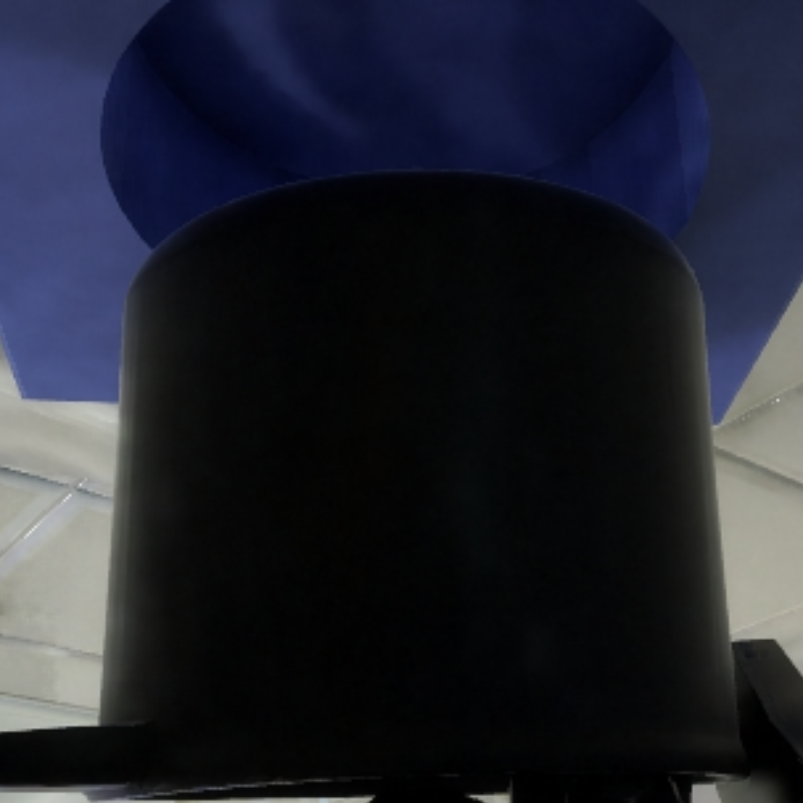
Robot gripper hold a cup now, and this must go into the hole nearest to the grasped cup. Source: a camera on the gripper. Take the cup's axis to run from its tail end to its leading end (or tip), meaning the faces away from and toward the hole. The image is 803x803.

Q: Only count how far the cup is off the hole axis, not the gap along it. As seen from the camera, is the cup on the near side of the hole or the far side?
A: far
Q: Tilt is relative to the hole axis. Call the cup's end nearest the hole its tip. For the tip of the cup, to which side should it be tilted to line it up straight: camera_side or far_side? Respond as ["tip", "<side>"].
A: ["tip", "far_side"]
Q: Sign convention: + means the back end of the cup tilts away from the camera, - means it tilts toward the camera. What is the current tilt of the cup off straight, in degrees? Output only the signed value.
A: +12
